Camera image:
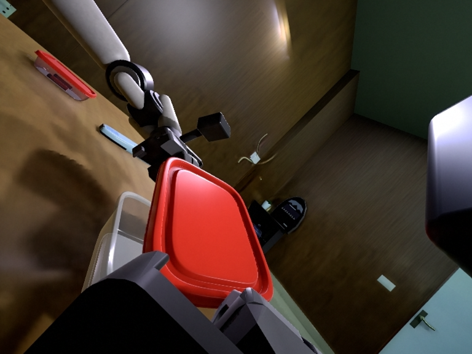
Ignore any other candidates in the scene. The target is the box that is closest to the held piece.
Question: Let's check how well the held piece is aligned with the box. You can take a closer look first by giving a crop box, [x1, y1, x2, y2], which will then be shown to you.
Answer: [70, 74, 350, 354]
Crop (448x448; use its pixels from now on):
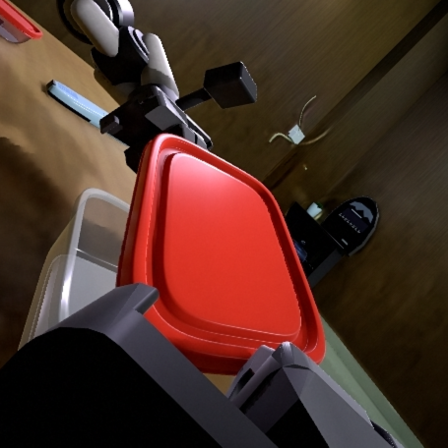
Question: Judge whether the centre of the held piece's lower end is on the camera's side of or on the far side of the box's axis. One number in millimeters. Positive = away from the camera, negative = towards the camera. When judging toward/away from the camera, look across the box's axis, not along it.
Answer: -5.1
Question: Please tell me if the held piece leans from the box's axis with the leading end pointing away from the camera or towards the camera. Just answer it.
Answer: away
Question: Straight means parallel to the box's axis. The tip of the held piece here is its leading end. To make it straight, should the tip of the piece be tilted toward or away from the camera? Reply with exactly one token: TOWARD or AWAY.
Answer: TOWARD
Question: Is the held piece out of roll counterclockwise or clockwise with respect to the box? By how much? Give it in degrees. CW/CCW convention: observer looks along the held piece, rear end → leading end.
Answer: 1 degree clockwise
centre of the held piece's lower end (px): [224, 234]
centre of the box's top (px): [158, 277]
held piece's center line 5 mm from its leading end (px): [229, 229]
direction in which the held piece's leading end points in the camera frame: [-0.65, 0.68, 0.32]
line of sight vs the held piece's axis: 56 degrees
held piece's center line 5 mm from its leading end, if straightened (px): [230, 229]
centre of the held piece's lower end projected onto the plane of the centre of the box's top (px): [166, 292]
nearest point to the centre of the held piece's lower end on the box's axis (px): [214, 221]
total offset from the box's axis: 11.5 mm
